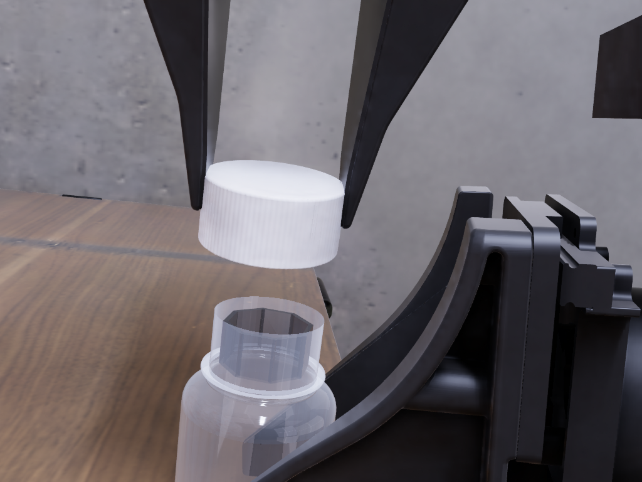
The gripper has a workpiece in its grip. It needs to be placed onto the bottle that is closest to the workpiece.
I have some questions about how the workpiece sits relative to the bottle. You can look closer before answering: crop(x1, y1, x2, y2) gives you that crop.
crop(70, 180, 370, 480)
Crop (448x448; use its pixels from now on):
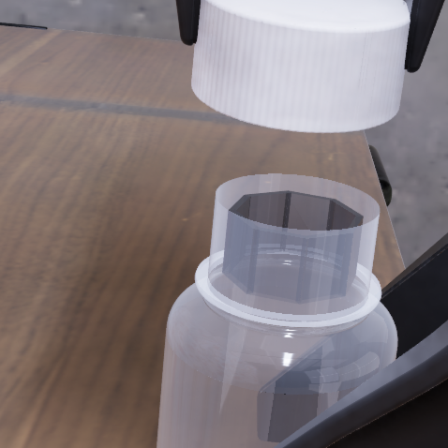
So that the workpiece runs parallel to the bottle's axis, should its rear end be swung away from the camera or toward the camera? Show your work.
Leading end at [296, 93]
10 mm back along its center line: [302, 39]
If it were straight, that would be at [302, 38]
The difference has a component of 1.2 px toward the camera
At about 0.95 px/mm, that's 1.2 / 0.95 = 1.3 mm
Its rear end leans asin(1.3 / 10) = 7° that way, so its leading end points away from the camera
Final answer: away
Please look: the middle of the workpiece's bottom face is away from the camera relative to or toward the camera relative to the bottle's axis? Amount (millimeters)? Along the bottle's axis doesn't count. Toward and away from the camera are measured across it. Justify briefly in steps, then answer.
Leading end at [296, 93], bottle at [296, 212]
Gap along the axis ≈ 25.9 mm
Pushed straight on, it lands at [282, 229]
Its miss has a component of 18.6 px toward the camera
Scale that way ≈ 1.83 px/mm
Offset = 18.6 / 1.83 = 10.2 mm
Final answer: toward, 10.2 mm
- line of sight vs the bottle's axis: 71°
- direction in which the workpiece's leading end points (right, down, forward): [-0.14, 0.94, 0.33]
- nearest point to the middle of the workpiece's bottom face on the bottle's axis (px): [310, 82]
